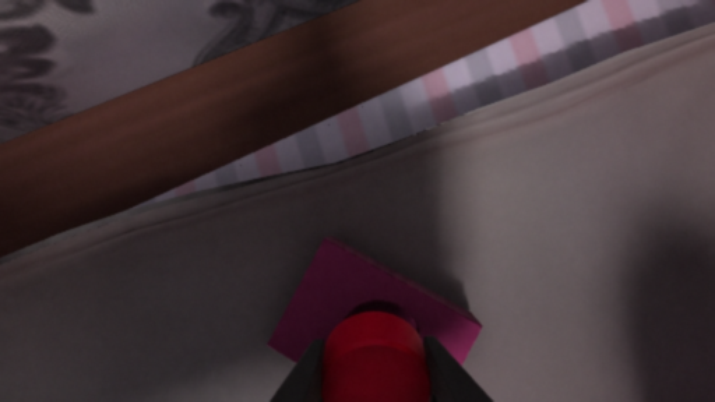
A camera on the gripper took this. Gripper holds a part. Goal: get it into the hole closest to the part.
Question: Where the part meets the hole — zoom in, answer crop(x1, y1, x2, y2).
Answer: crop(240, 182, 460, 402)
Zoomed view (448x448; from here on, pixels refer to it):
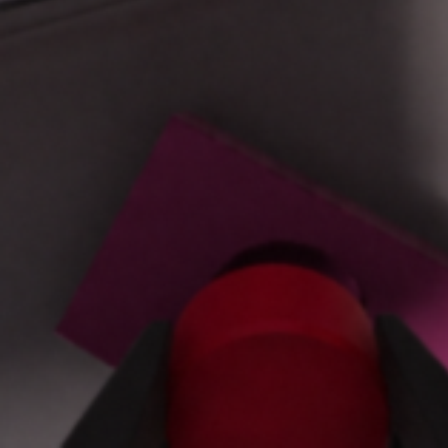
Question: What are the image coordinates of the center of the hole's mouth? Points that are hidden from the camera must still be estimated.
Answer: (283, 327)
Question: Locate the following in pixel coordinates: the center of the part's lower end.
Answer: (273, 355)
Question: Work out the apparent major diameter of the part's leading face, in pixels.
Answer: 205
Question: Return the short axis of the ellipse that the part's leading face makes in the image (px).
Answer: 176
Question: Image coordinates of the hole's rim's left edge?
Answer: (200, 313)
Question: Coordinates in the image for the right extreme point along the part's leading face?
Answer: (375, 364)
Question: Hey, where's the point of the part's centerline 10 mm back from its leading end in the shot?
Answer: (276, 404)
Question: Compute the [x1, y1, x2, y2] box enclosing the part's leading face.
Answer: [171, 264, 375, 440]
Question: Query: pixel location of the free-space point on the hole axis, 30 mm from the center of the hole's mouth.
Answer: (276, 394)
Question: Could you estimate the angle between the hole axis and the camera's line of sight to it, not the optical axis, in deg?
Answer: 18
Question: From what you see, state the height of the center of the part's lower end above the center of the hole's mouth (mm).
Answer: 31.5
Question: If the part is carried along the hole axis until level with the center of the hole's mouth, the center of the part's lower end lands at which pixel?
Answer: (282, 293)
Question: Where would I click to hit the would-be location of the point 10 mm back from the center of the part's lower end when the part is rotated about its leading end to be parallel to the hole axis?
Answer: (269, 383)
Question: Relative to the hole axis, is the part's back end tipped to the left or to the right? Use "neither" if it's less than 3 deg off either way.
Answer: Right
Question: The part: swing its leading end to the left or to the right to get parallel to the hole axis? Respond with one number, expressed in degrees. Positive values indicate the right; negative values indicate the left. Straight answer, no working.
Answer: 7
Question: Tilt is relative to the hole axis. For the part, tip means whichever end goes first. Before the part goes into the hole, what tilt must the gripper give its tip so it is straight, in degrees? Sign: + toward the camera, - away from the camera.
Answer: -16°
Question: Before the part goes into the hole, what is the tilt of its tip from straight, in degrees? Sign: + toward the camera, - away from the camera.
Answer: +16°
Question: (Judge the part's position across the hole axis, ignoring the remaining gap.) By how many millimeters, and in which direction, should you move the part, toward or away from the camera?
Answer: 6.1 mm away from the camera
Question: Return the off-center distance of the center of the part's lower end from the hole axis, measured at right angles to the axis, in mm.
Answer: 6.2
